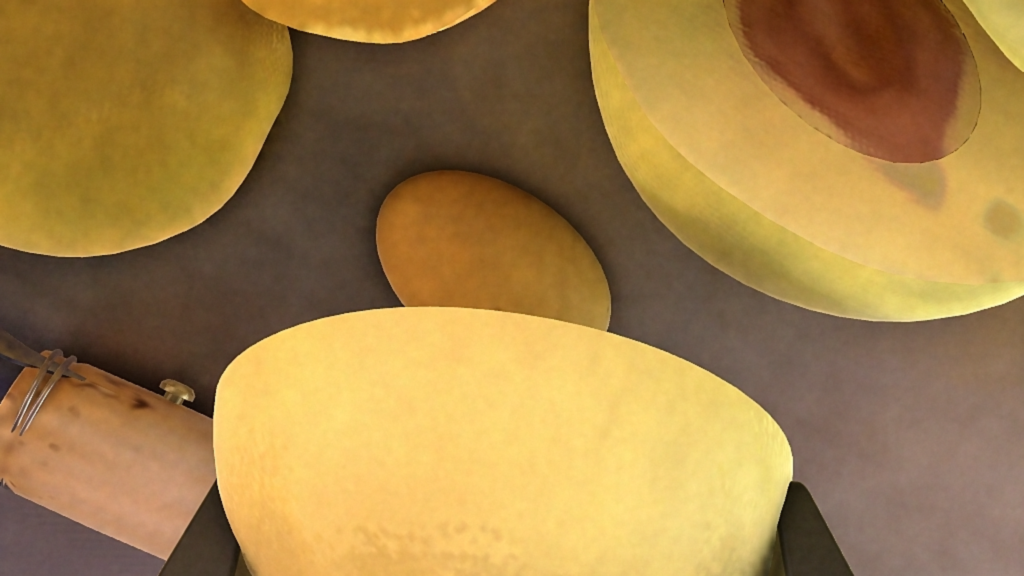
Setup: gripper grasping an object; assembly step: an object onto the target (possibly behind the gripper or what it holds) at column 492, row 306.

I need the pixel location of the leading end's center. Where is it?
(512, 449)

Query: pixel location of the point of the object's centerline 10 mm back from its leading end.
(508, 529)

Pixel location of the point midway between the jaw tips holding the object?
(510, 488)

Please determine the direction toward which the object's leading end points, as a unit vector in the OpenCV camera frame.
[0.05, -0.83, 0.56]

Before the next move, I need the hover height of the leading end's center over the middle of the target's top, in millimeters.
35.9 mm

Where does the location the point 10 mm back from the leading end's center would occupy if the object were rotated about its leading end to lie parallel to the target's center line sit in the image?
(507, 501)

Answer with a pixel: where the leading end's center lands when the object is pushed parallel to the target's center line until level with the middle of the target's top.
(525, 310)

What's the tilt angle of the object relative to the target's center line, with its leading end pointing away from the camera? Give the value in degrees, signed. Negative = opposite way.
-29

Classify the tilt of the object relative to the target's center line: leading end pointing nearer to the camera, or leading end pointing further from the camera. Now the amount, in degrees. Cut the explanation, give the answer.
nearer, 29°

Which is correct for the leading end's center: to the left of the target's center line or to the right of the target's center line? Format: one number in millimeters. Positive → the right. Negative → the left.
5.0

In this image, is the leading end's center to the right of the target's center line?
yes
